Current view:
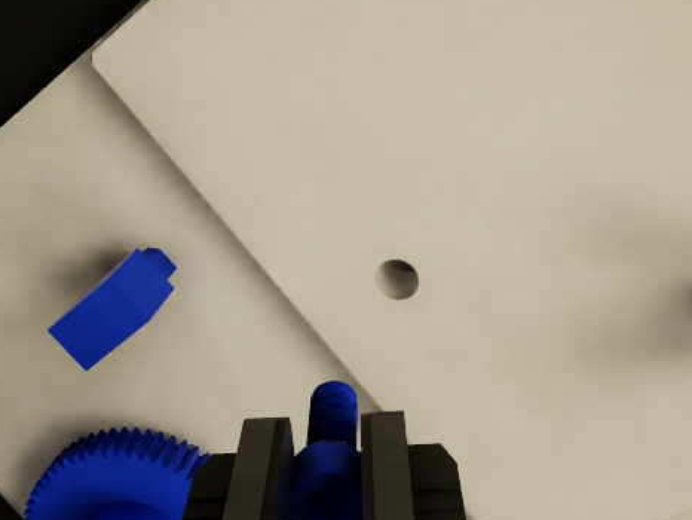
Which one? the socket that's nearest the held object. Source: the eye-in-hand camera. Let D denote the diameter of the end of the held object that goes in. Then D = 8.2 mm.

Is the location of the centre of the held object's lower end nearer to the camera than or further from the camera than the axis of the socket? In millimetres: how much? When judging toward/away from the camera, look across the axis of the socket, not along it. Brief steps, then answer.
Leading end at (334, 400), socket at (396, 280)
Gap along the axis ≈ 38.1 mm
Pushed straight in, it lands at (371, 301)
Its miss has a component of 28.6 px further from the camera
Scale that way ≈ 4.28 px/mm
Offset = 28.6 / 4.28 = 6.7 mm
=> further, 6.7 mm

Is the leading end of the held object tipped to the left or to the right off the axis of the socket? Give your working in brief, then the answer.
Leading end at (334, 400)
20 mm back along its center line: (330, 472)
If it were straight, that would be at (308, 469)
The difference has a component of 21.7 px to the right
At about 6.45 px/mm, that's 21.7 / 6.45 = 3.4 mm
Its tail end leans asin(3.4 / 20) = 10° that way, so its leading end points to the left
=> left
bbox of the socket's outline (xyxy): [374, 260, 418, 299]
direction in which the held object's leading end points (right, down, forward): [0.06, -0.35, 0.93]
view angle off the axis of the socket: 27 degrees
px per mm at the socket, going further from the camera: 4.3
